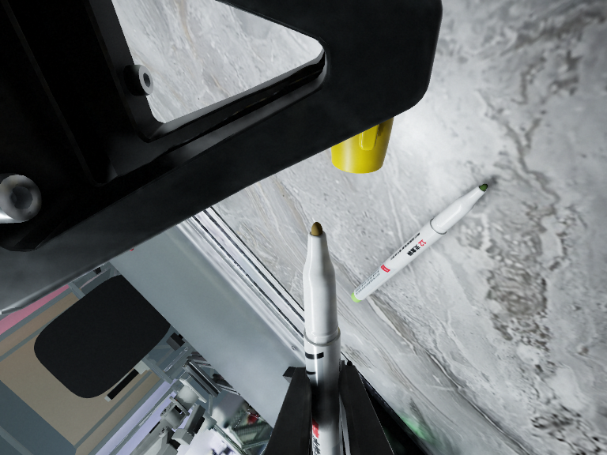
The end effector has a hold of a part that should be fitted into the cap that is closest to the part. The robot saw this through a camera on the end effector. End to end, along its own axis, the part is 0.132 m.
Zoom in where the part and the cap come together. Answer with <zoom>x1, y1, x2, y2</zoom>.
<zoom>220, 120, 420, 320</zoom>
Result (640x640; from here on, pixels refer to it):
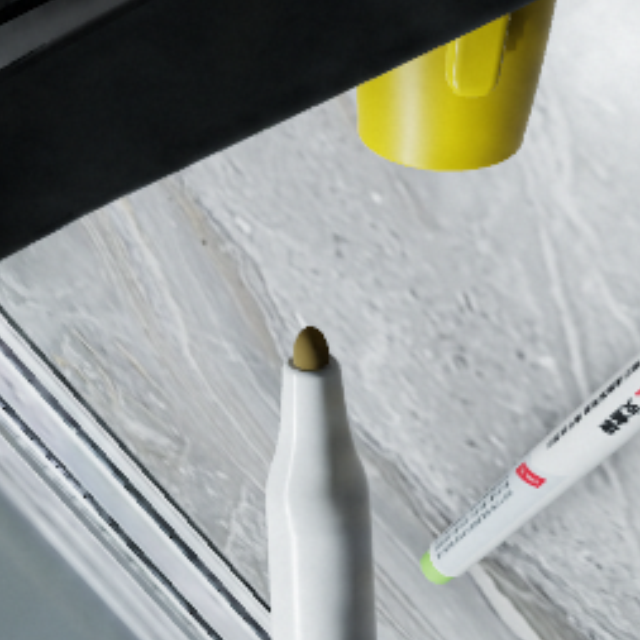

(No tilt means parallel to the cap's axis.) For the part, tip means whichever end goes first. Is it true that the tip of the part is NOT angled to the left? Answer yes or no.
no

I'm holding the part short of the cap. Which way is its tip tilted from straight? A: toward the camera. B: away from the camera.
B

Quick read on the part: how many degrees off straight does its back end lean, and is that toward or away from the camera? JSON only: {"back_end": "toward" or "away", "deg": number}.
{"back_end": "toward", "deg": 13.3}

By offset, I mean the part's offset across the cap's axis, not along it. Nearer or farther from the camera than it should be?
nearer

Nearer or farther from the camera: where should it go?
farther
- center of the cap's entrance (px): (439, 132)
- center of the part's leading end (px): (309, 327)
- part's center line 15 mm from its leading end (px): (318, 505)
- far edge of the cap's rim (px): (438, 100)
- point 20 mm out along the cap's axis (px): (413, 362)
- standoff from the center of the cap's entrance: 12.0 mm
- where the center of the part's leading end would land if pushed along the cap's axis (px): (313, 174)
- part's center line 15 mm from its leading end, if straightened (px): (306, 475)
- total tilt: 14.1°
